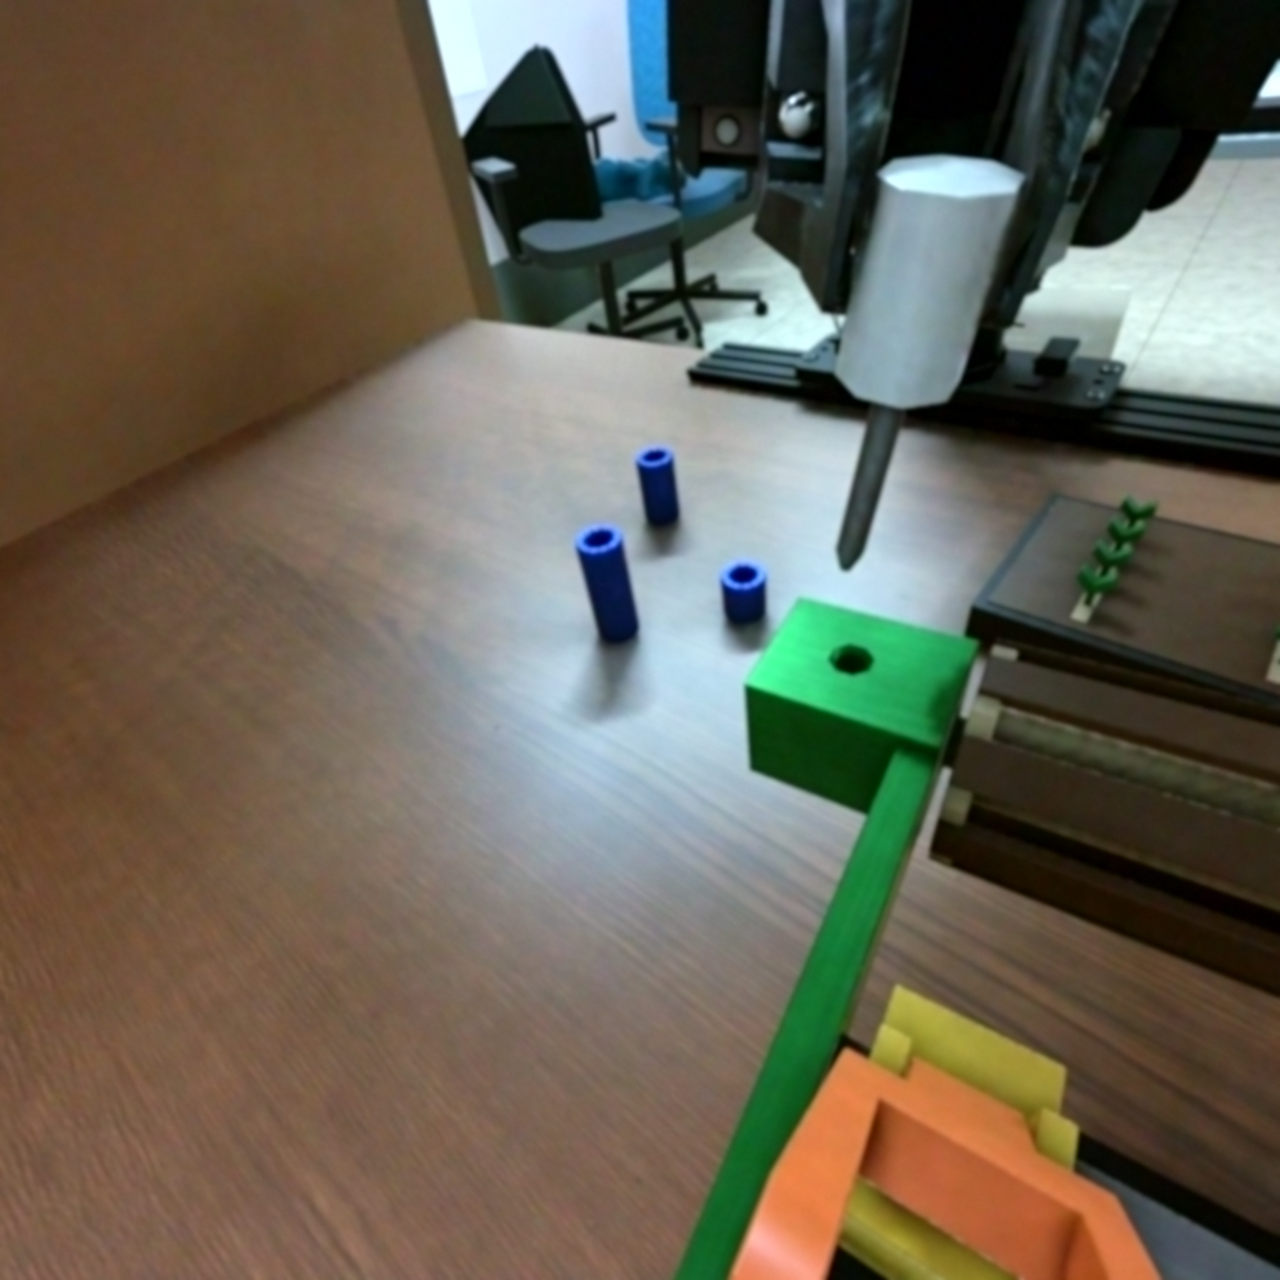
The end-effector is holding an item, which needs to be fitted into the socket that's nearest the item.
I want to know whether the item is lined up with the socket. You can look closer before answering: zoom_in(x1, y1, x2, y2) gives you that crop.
zoom_in(640, 290, 1100, 750)
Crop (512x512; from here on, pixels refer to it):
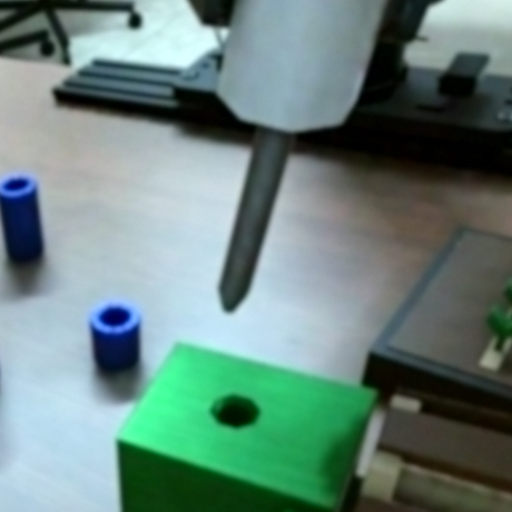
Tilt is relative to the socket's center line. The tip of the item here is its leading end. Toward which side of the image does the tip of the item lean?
Left
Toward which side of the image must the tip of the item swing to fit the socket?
Right
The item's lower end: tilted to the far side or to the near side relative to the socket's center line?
far side
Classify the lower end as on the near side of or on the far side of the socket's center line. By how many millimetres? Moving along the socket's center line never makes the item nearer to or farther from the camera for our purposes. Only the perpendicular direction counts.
near side, 6 mm
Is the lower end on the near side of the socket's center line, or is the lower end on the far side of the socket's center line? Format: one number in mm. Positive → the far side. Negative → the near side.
-6
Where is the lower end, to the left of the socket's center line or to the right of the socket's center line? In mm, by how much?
left, 2 mm
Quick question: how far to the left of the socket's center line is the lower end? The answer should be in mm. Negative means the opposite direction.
+2
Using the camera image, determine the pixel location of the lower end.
(228, 311)
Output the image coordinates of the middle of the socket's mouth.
(234, 411)
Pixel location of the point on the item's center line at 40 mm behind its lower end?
(304, 26)
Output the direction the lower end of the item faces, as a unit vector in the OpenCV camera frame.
[0.02, 0.67, 0.74]
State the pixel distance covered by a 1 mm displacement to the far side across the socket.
4.1
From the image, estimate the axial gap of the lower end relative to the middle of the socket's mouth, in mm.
26 mm
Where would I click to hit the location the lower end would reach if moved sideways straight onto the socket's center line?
(245, 287)
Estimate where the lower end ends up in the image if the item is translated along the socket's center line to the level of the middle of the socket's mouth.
(219, 434)
